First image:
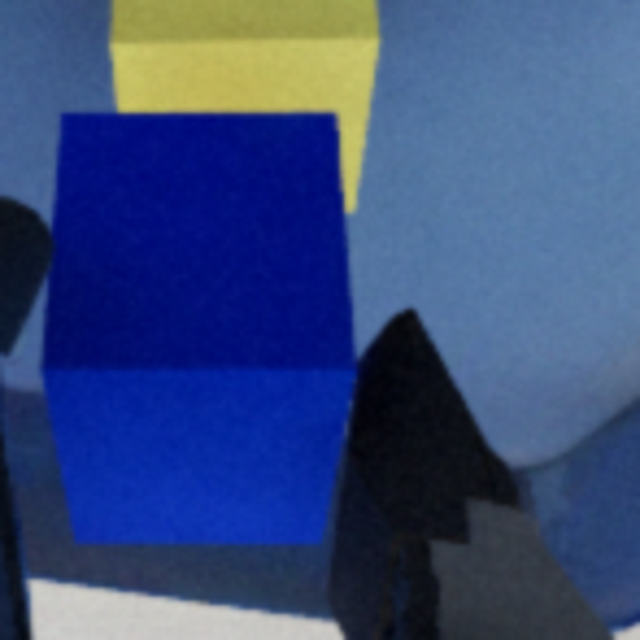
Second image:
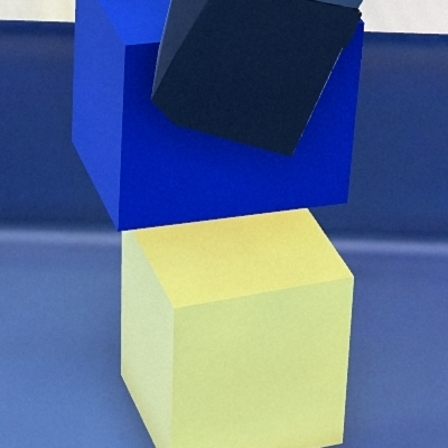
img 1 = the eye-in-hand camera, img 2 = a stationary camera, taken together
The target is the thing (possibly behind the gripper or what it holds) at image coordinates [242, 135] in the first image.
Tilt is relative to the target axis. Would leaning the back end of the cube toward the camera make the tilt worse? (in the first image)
Yes

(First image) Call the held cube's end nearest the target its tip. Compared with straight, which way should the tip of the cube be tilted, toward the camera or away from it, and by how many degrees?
Toward the camera, 2°

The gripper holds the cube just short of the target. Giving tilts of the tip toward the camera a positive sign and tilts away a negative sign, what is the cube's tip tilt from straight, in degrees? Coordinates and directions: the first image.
-2°

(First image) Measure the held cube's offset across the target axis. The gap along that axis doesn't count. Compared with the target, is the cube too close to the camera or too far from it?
Too far

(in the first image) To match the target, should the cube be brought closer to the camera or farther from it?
Closer

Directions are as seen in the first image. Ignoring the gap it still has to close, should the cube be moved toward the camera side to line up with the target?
Yes

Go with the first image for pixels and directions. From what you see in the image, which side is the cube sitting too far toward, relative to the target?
The left

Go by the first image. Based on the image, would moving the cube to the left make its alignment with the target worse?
Yes

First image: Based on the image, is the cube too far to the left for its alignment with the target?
Yes
